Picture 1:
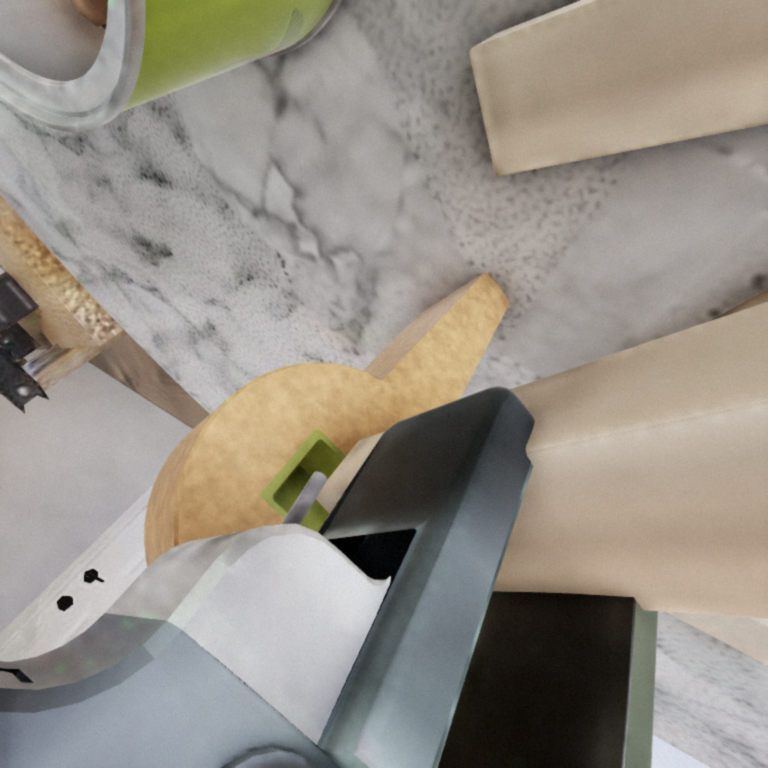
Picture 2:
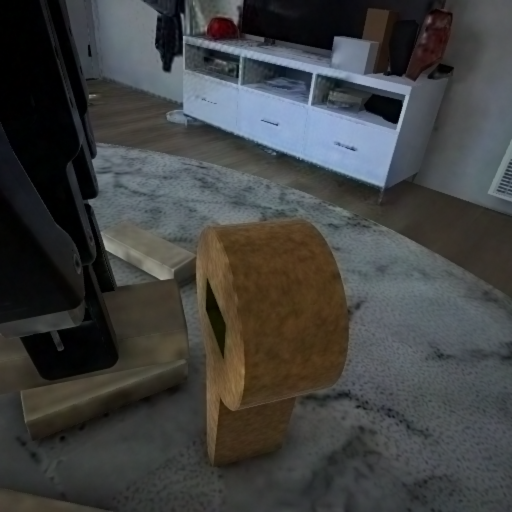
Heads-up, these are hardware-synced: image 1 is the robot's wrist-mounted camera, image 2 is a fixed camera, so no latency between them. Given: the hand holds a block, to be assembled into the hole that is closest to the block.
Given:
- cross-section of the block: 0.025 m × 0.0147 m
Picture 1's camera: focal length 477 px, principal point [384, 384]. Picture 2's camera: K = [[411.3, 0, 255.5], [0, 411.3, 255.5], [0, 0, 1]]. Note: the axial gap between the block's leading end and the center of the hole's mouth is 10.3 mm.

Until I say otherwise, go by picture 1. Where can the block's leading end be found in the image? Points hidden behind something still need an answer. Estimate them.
[379, 515]
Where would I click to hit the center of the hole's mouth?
[342, 510]
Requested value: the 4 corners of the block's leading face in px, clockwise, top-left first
[358, 438], [437, 531], [402, 595], [311, 497]
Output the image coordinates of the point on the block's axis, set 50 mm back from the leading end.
[667, 478]
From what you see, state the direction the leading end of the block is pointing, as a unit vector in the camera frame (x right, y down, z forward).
[-0.61, 0.28, 0.74]
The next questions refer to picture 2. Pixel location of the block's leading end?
[183, 316]
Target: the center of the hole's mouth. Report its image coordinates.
[214, 316]
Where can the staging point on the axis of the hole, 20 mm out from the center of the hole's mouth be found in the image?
[155, 326]
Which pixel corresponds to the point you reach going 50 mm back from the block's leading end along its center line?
[22, 343]
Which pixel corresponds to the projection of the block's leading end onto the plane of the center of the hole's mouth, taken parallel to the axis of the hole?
[212, 311]
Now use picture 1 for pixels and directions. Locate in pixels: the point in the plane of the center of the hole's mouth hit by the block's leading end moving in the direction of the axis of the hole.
[352, 518]
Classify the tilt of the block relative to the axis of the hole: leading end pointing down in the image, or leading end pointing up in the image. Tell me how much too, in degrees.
Down, 1°
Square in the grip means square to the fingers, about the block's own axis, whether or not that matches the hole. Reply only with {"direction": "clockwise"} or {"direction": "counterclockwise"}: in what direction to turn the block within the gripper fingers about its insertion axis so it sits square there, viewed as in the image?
{"direction": "counterclockwise"}
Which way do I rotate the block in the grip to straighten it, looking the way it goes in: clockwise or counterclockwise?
counterclockwise
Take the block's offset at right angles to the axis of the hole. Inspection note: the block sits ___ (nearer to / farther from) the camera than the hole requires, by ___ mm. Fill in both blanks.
Farther from, 2.0 mm
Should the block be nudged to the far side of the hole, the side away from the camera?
No
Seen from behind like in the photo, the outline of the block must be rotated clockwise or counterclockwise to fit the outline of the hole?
counterclockwise
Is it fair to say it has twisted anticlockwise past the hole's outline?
No
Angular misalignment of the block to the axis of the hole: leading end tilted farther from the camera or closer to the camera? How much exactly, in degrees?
Closer, 5°
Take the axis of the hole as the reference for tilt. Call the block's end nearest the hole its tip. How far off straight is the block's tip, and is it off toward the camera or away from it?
5°, toward the camera
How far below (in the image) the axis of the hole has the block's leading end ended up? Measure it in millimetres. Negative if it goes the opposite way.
1.8
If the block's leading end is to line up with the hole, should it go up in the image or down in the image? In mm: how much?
Up, 1.8 mm
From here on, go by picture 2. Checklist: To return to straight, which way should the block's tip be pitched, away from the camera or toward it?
The tip should be pitched 5° away from the camera.
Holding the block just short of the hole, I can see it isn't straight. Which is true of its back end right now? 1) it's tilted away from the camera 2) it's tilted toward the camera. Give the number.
1
